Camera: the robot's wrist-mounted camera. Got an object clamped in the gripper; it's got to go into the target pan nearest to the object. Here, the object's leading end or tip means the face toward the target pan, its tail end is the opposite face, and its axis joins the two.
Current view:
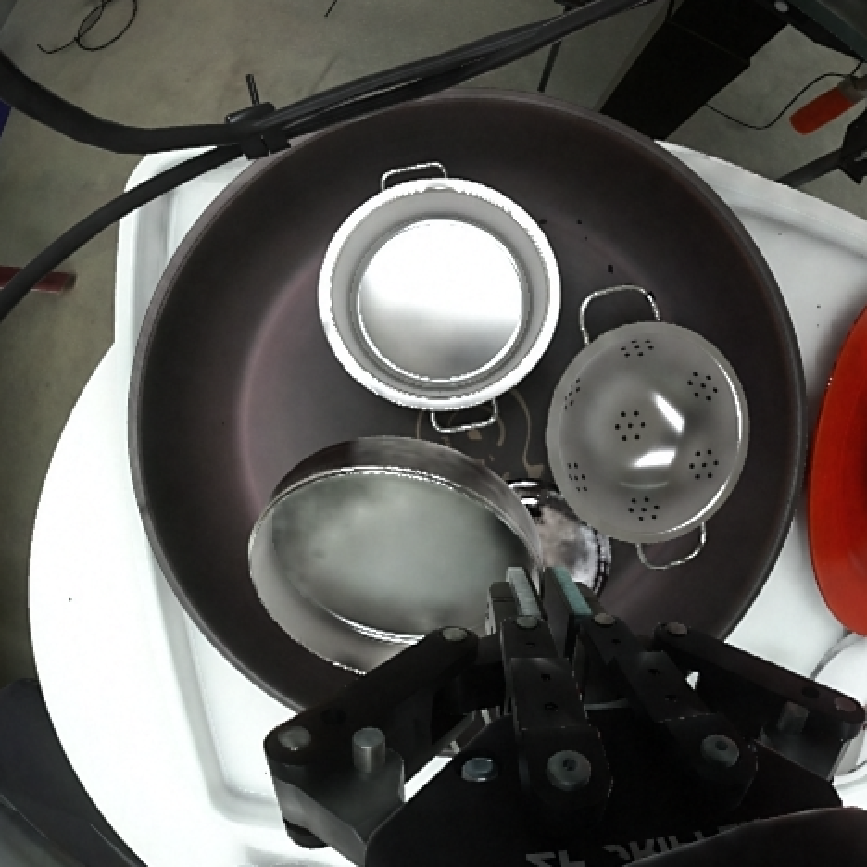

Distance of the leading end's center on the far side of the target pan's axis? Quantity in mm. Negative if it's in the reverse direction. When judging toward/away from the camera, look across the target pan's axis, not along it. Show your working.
Leading end at [400, 553], target pan at [481, 459]
Gap along the axis ≈ 28.0 mm
Pushed straight in, it lands at [406, 527]
Its miss has a component of 70.0 px further from the camera
Scale that way ≈ 2.44 px/mm
Offset = 70.0 / 2.44 = 28.7 mm
So: 28.7
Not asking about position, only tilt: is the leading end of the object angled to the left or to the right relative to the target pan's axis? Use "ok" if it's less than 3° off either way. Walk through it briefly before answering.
Leading end at [400, 553]
30 mm back along its center line: [386, 617]
If it were straight, that would be at [391, 590]
The difference has a component of 6.7 px to the left
At about 3.27 px/mm, that's 6.7 / 3.27 = 2.0 mm
Its tail end leans asin(2.0 / 30) = 4° that way, so its leading end points to the right
So: right
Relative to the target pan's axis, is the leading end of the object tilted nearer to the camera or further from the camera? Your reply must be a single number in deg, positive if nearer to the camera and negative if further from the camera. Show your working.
Leading end at [400, 553]
30 mm back along its center line: [386, 617]
If it were straight, that would be at [391, 590]
The difference has a component of 30.3 px further from the camera
At about 2.91 px/mm, that's 30.3 / 2.91 = 10.4 mm
Its tail end leans asin(10.4 / 30) = 20° that way, so its leading end points nearer to the camera
So: 20
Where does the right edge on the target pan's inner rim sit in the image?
[795, 475]
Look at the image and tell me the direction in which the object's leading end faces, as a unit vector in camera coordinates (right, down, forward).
[0.07, -0.62, 0.78]
